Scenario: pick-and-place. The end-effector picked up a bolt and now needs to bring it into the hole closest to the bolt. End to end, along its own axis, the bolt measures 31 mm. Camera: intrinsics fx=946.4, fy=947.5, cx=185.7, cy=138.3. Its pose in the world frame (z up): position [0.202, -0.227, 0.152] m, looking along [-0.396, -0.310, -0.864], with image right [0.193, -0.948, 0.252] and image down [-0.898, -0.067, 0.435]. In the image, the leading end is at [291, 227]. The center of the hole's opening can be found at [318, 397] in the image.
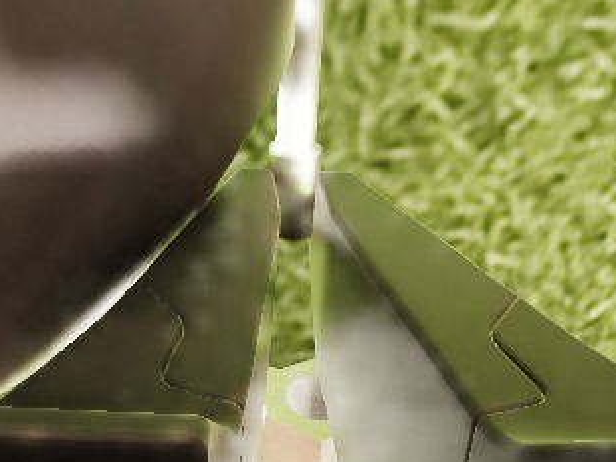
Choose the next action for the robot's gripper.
Tilt the bolt's rear end 2.3 degrees to the near side, pivoting on its leading end. Move the bolt 4.6 mm right and 1.8 mm to the far side. Then slide it straight in.
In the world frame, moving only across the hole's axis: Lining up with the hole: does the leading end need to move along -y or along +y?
-y
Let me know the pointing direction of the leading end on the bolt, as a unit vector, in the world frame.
[-0.98, -0.19, 0.03]
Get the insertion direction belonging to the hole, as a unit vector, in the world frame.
[-0.98, -0.21, 0.00]
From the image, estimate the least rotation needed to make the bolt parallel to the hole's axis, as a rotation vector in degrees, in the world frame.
[0, -2, 1]
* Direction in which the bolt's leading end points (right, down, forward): [0.00, 0.91, 0.42]
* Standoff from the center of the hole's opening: 26.9 mm
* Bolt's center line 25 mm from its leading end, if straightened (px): [300, 24]
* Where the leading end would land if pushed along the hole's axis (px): [282, 403]
